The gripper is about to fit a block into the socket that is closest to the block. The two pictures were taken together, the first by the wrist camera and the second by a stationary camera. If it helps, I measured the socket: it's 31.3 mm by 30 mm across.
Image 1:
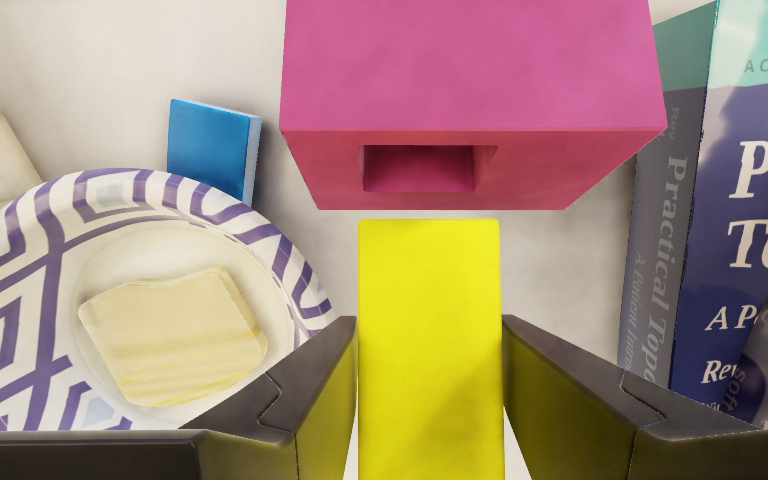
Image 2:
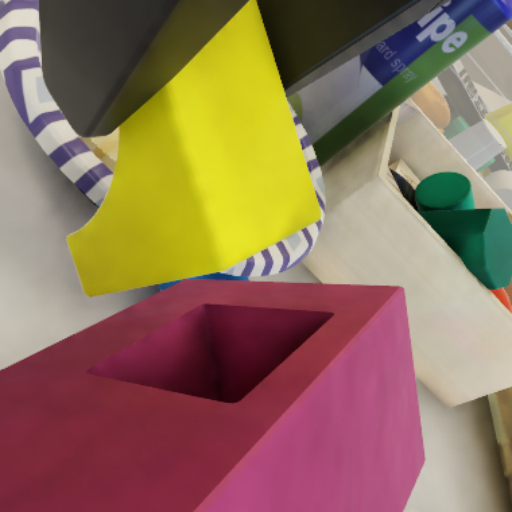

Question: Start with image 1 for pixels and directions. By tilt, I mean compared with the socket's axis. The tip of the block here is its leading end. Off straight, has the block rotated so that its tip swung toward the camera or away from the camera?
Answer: Toward the camera

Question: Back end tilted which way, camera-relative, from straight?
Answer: Away from the camera.

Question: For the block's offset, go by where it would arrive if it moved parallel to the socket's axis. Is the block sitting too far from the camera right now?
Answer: No

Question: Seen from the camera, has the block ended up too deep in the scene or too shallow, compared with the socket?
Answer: Too shallow

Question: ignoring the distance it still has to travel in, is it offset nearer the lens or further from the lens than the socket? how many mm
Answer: nearer the lens, 1.9 mm
